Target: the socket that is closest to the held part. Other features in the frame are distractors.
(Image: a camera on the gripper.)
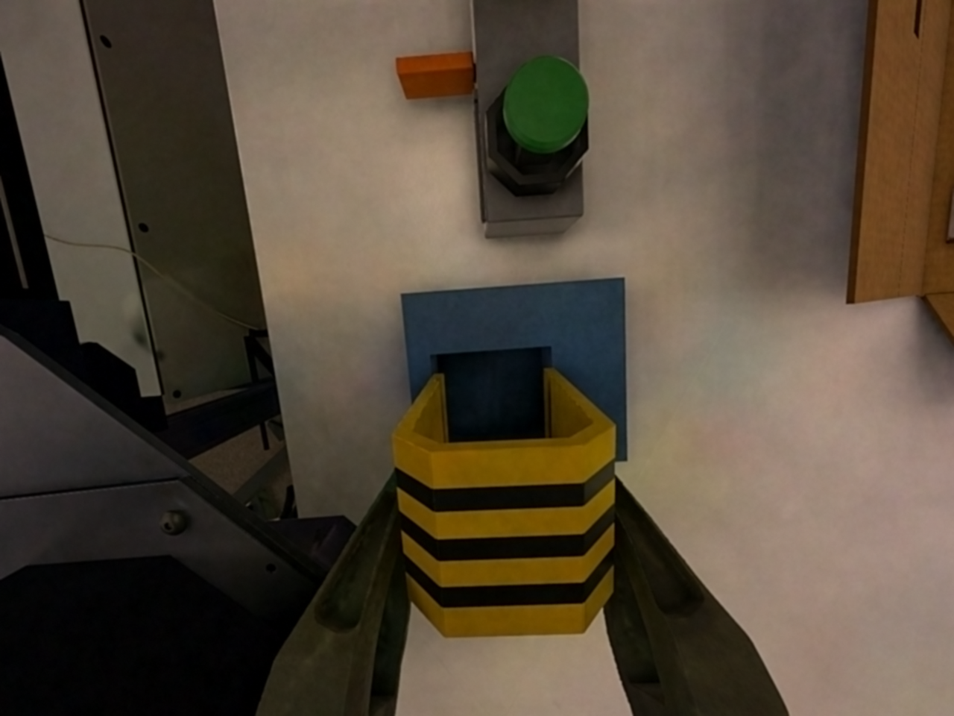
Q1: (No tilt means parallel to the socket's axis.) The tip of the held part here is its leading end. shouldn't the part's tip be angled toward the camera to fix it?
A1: no
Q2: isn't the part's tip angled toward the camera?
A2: yes
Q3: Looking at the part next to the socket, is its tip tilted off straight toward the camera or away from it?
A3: Its tip is tilted off toward the camera.
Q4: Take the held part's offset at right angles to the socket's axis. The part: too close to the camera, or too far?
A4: Too far
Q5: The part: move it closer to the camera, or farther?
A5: Closer
